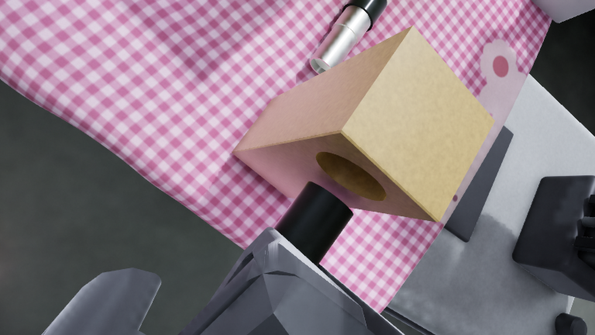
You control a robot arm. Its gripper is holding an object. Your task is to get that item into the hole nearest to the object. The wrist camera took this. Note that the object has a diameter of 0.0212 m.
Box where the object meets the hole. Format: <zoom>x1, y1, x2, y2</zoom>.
<zoom>280, 120, 430, 270</zoom>
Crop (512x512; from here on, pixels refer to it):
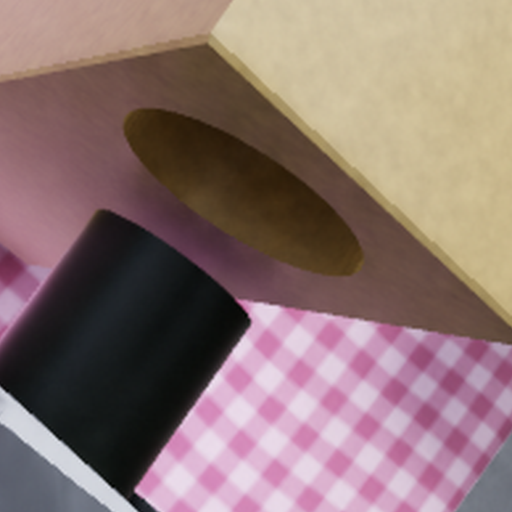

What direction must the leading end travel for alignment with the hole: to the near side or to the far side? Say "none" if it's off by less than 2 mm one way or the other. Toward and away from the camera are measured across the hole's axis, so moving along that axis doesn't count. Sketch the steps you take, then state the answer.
Leading end at (172, 267), hole at (239, 195)
Gap along the axis ≈ 4.3 mm
Pushed straight in, it lands at (193, 236)
Its miss has a component of 59.1 px to the far side
Scale that way ≈ 2.77 px/mm
Offset = 59.1 / 2.77 = 21.3 mm
Answer: near side

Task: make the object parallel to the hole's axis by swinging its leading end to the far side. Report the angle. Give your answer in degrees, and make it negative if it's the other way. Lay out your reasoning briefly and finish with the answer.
If it were straight, the object would be seen about 76° from end-on
It's seen about 81° from end-on
Its rear end leans 81 - 76 = 5° to the far side, so its leading end points to the near side
Answer: 5

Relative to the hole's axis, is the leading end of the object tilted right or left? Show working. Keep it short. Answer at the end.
Leading end at (172, 267)
20 mm back along its center line: (64, 415)
If it were straight, that would be at (73, 420)
The difference has a component of 9.6 px left
At about 9.38 px/mm, that's 9.6 / 9.38 = 1.0 mm
Its rear end leans asin(1.0 / 20) = 3° that way, so its leading end points right
Answer: right

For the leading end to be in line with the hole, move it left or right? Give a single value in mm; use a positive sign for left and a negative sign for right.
-1.6

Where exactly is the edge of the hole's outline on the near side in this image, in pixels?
(266, 155)

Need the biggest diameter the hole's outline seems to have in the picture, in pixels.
279 px

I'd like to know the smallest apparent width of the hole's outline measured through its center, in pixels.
87 px

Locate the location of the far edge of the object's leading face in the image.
(165, 280)

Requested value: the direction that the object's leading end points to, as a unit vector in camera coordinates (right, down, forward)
[0.60, -0.78, 0.18]

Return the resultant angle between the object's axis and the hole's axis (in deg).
5 degrees
